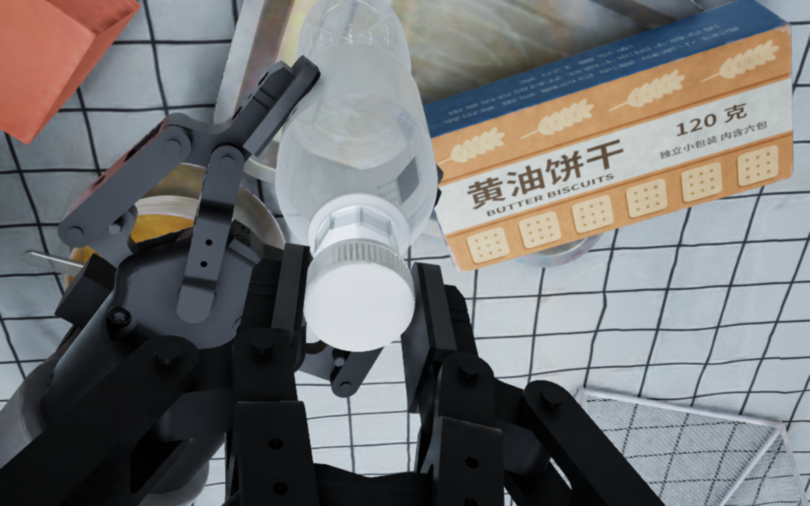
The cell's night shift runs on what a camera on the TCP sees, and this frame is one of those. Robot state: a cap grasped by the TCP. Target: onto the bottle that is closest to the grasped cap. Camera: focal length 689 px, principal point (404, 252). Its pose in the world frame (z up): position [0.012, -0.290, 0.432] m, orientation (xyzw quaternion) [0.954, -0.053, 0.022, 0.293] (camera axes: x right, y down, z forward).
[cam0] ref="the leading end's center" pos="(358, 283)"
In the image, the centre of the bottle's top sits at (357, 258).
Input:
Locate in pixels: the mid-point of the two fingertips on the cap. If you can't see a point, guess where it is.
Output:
(356, 294)
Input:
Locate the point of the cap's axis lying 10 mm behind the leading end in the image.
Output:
(359, 304)
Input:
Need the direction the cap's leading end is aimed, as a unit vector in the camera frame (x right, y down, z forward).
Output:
[-0.09, -0.51, 0.86]
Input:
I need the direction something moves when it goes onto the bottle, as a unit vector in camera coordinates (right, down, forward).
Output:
[-0.07, -0.56, 0.83]
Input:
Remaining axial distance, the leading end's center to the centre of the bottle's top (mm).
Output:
9.9 mm
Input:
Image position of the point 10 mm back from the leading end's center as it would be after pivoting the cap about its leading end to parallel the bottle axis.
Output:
(358, 306)
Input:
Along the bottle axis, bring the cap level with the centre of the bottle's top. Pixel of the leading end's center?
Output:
(357, 263)
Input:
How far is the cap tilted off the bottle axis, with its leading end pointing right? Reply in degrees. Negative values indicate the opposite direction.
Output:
-1
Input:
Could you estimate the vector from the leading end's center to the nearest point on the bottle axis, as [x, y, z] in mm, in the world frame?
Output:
[0.0, 1.5, 0.0]
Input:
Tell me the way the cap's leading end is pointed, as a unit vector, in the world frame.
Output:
[-0.02, -0.06, -1.00]
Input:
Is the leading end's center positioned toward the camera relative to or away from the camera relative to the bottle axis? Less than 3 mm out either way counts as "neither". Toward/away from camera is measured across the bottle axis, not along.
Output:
neither
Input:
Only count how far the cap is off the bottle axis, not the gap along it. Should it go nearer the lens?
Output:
Yes
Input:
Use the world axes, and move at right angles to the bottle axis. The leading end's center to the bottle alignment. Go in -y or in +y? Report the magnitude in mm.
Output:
+y, 1.5 mm
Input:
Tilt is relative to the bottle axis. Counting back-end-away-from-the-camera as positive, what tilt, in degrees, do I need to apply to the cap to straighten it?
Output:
4 degrees
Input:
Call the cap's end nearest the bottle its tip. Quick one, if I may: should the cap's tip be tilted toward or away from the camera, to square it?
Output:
Toward
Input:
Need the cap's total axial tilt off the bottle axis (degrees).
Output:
4°
